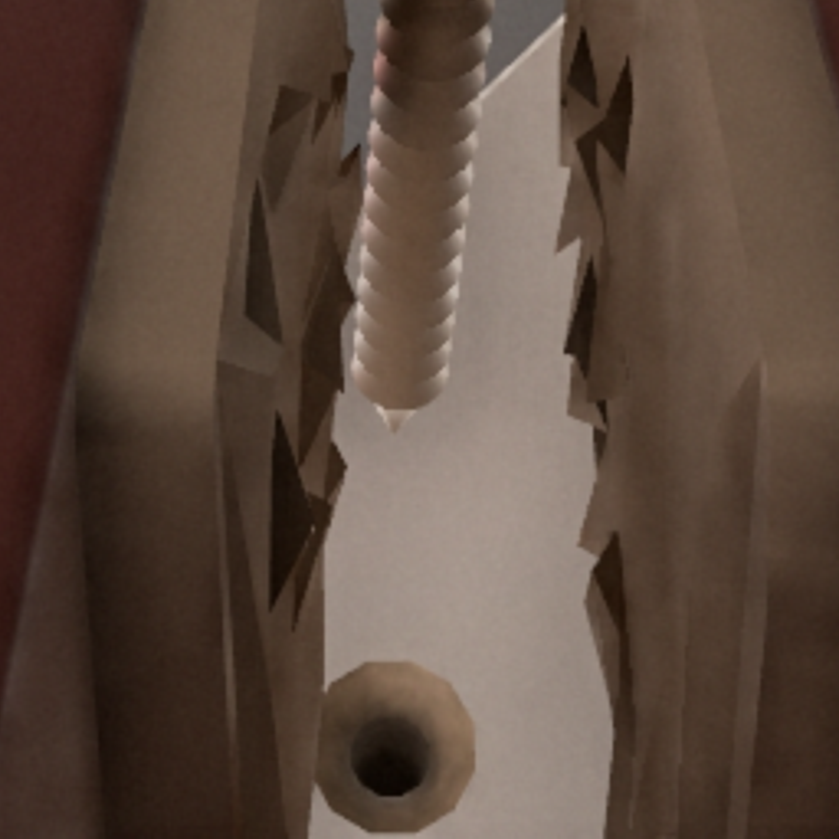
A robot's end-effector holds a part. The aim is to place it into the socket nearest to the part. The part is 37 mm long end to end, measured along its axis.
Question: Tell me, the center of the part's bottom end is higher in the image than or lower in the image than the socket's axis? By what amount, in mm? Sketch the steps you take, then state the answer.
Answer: Lower end at (393, 435), socket at (391, 745)
Gap along the axis ≈ 22.7 mm
Pushed straight in, it lands at (380, 585)
Its miss has a component of 160.6 px toward the top of the picture
Scale that way ≈ 22.18 px/mm
Offset = 160.6 / 22.18 = 7.2 mm
Final answer: higher, 7.2 mm

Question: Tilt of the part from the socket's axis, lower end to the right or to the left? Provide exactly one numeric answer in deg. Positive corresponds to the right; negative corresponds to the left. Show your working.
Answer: Lower end at (393, 435)
20 mm back along its center line: (424, 125)
If it were straight, that would be at (410, 239)
The difference has a component of 17.5 px to the right
At about 31.04 px/mm, that's 17.5 / 31.04 = 0.6 mm
Its back end leans asin(0.6 / 20) = 2° that way, so its lower end points to the left
Final answer: -2

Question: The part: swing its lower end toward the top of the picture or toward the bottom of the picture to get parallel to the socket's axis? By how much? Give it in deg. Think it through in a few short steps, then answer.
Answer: Lower end at (393, 435)
20 mm back along its center line: (424, 125)
If it were straight, that would be at (410, 239)
The difference has a component of 119.7 px toward the top of the picture
At about 28.67 px/mm, that's 119.7 / 28.67 = 4.2 mm
Its back end leans asin(4.2 / 20) = 12° that way, so its lower end points toward the bottom of the picture
Final answer: up, 12°

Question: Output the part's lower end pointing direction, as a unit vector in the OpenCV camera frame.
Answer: [-0.02, 0.67, 0.74]

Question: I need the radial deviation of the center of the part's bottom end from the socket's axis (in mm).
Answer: 7.3 mm
